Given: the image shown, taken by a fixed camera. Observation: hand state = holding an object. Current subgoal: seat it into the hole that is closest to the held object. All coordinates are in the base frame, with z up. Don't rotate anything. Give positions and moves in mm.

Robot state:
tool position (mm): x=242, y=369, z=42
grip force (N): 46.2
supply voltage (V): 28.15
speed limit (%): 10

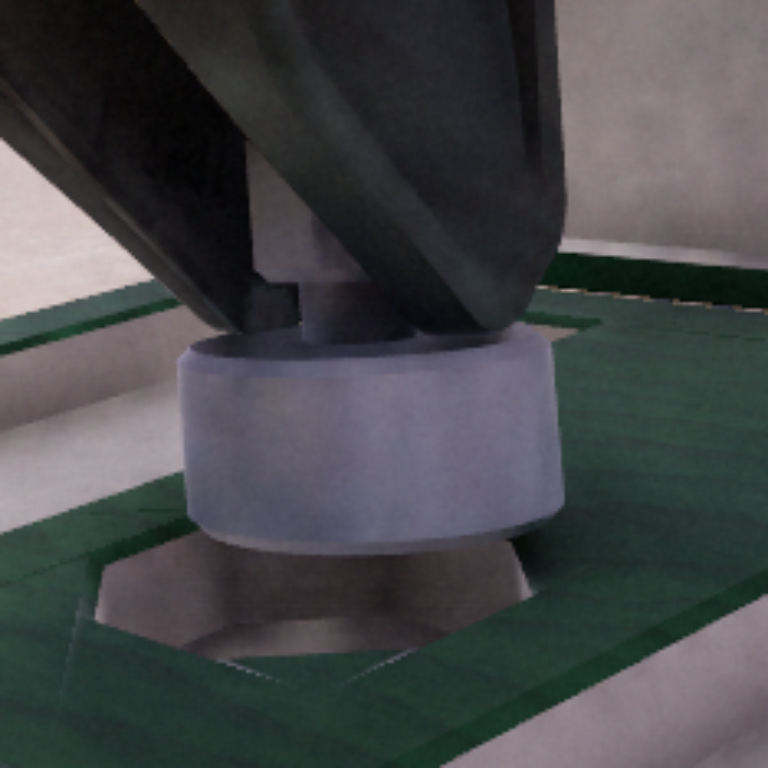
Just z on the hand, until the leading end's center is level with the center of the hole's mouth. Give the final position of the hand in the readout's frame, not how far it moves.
x=242, y=369, z=40
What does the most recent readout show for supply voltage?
28.15 V
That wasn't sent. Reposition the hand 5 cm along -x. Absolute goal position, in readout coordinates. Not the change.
x=192, y=369, z=42
